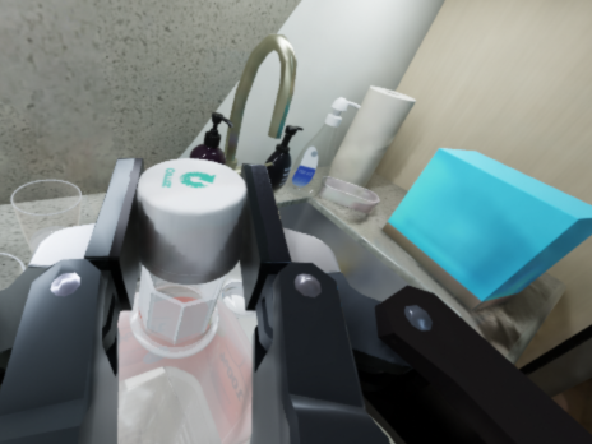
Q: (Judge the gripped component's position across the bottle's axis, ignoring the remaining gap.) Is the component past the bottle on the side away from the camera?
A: Yes
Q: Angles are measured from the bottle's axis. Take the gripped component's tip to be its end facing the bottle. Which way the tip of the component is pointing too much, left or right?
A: It points too much to the right.
